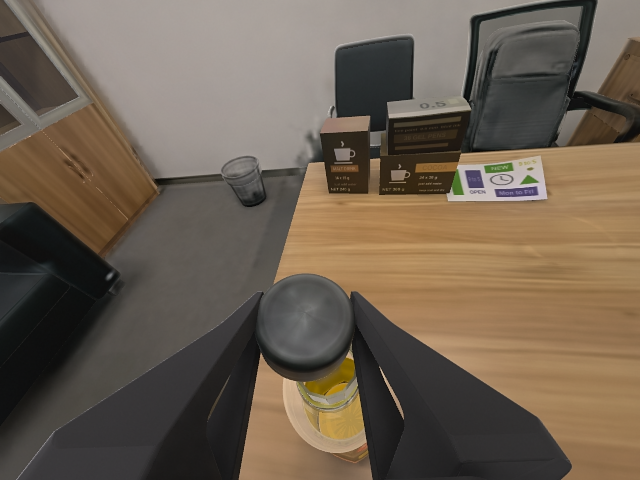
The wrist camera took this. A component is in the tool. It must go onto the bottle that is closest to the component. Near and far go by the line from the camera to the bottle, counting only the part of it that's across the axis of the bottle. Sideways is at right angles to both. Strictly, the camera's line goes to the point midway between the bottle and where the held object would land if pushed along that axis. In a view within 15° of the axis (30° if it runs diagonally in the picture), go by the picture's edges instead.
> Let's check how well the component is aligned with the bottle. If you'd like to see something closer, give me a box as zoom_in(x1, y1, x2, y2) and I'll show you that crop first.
zoom_in(240, 240, 420, 420)
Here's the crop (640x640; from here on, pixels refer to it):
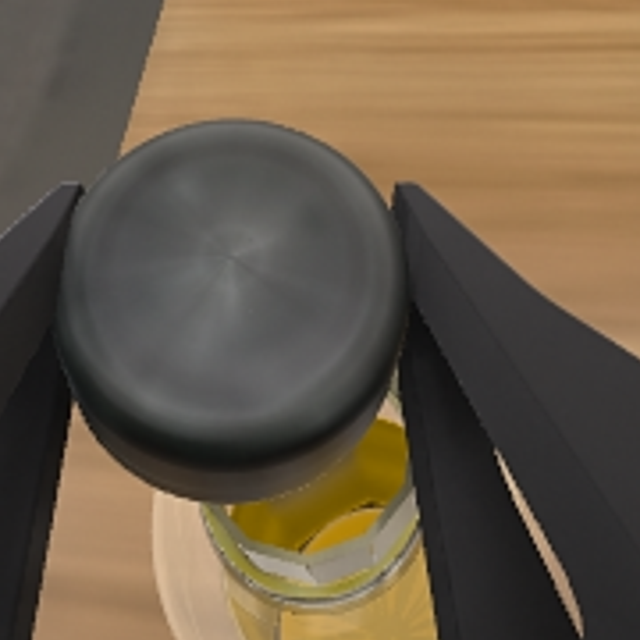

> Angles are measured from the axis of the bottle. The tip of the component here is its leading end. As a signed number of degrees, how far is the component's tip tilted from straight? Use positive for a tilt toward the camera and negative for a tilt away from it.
-5°

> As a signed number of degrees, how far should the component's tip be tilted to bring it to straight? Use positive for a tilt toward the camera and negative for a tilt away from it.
+5°

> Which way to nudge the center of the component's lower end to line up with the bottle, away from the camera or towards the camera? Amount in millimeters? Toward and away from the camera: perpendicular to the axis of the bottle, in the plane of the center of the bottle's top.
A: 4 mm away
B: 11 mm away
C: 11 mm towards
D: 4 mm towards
D

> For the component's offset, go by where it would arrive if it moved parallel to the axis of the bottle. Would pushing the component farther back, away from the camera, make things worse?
Yes

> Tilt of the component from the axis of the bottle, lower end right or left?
left

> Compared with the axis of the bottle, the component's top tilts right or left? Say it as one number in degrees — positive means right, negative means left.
9

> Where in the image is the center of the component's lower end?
(233, 321)

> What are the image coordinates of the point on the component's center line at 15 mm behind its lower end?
(232, 269)

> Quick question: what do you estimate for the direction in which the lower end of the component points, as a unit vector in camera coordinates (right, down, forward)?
[-0.03, 0.67, 0.74]

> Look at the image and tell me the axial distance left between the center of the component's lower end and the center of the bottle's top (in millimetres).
35 mm

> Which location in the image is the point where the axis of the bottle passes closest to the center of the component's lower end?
(267, 339)

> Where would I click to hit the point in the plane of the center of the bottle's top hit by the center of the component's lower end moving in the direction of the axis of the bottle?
(276, 413)
